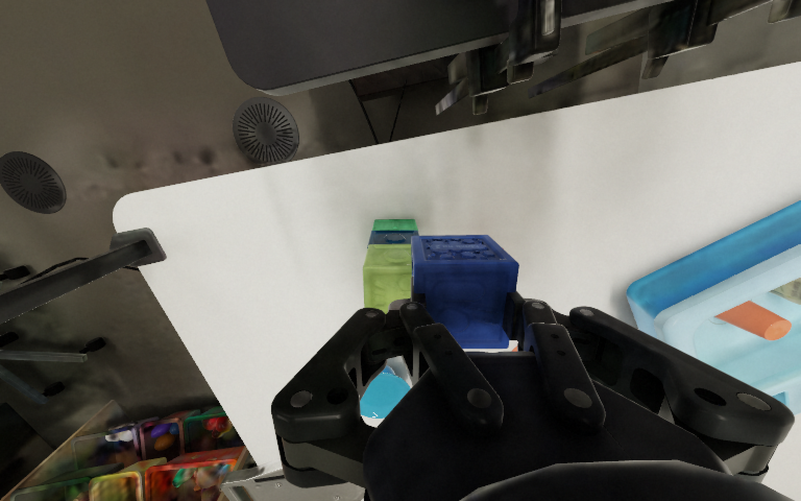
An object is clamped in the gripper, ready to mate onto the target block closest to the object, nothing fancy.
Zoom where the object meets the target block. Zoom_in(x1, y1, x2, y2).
zoom_in(290, 120, 590, 420)
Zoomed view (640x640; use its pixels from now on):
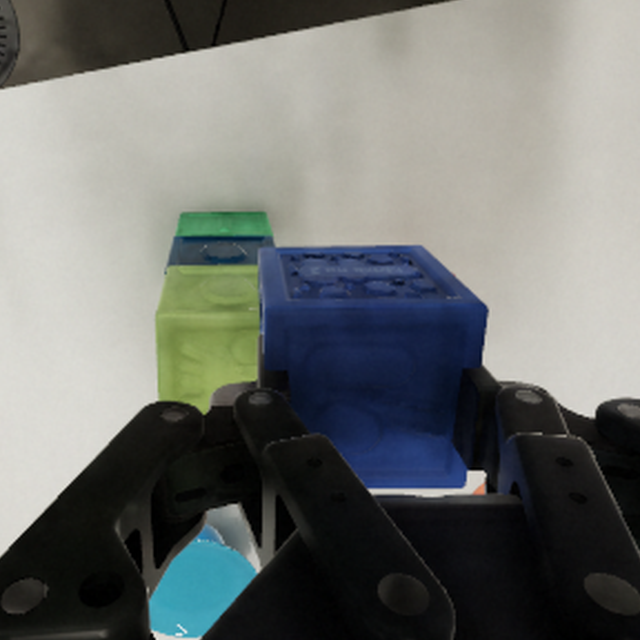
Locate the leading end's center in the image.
[337, 319]
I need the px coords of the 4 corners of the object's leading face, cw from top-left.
[258, 245], [424, 243], [410, 387], [259, 389]
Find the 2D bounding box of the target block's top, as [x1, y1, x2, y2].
[153, 314, 303, 440]
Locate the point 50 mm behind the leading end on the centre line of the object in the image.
[367, 398]
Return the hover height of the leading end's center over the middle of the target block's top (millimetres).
10.7 mm
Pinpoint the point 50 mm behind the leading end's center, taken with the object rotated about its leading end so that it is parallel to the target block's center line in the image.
[375, 402]
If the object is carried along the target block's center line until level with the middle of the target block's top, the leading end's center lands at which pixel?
[332, 307]
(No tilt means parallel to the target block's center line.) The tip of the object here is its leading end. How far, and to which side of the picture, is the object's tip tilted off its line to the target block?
2.0° to the right
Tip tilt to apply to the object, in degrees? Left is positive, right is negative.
+2.0°
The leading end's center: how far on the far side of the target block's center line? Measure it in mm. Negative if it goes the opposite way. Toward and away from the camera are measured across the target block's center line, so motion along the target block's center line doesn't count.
-21.0
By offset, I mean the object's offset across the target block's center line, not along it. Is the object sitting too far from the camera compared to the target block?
No
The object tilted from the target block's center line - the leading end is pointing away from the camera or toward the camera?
Away
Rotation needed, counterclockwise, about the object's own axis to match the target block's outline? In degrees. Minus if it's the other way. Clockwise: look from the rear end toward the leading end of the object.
-0.9
